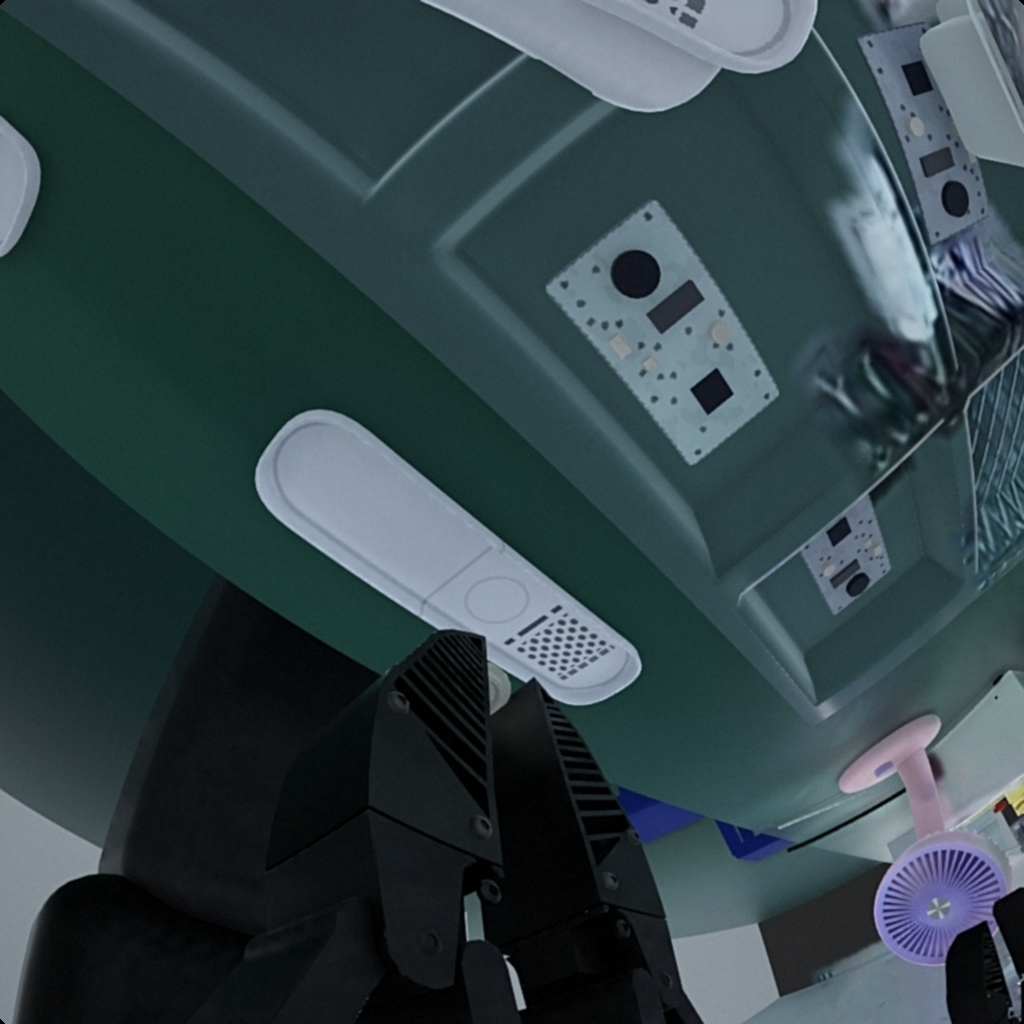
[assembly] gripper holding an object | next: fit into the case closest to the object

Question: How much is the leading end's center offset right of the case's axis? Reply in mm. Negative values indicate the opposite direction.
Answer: -3.3
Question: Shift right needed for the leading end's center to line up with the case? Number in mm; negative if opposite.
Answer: 3.3
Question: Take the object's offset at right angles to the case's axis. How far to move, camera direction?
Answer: 3.3 mm away from the camera.
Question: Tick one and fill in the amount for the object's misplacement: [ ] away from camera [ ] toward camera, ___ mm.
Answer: Toward camera, 3.3 mm
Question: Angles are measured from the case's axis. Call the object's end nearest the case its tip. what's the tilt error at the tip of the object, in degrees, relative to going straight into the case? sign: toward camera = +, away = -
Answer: -14°
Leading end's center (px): x=473, y=689
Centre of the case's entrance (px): x=480, y=600
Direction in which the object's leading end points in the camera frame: [-0.12, -0.33, 0.94]
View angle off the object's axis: 40 degrees
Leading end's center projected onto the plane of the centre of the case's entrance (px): x=468, y=592
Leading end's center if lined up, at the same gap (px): x=487, y=696
